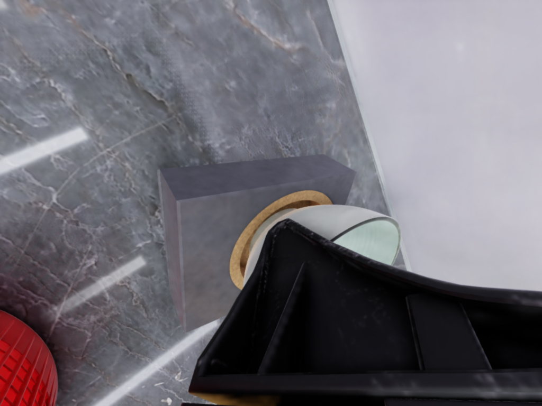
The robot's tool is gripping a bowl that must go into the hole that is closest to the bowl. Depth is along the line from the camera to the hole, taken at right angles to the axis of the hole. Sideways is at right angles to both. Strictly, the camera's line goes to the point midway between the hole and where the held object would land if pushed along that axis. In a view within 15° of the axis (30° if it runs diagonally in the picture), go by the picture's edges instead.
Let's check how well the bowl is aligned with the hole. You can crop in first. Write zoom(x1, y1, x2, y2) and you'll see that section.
zoom(150, 90, 380, 320)
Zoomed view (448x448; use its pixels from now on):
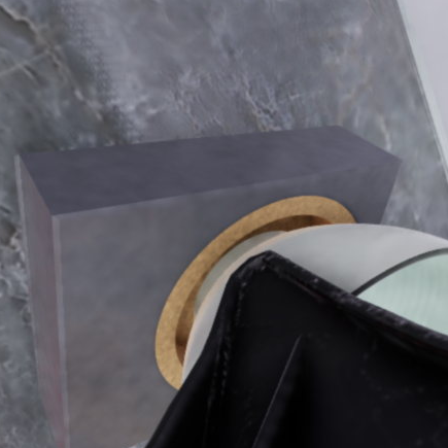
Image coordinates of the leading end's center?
(254, 290)
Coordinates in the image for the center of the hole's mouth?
(267, 304)
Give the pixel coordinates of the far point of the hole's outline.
(301, 340)
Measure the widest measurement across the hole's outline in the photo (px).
208
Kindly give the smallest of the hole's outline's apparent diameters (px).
117
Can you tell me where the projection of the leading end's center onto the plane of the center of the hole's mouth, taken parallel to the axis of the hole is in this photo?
(251, 286)
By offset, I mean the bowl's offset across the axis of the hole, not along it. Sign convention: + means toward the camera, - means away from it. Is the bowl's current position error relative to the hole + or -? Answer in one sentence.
The error is +.
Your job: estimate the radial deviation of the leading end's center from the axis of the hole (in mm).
16.8
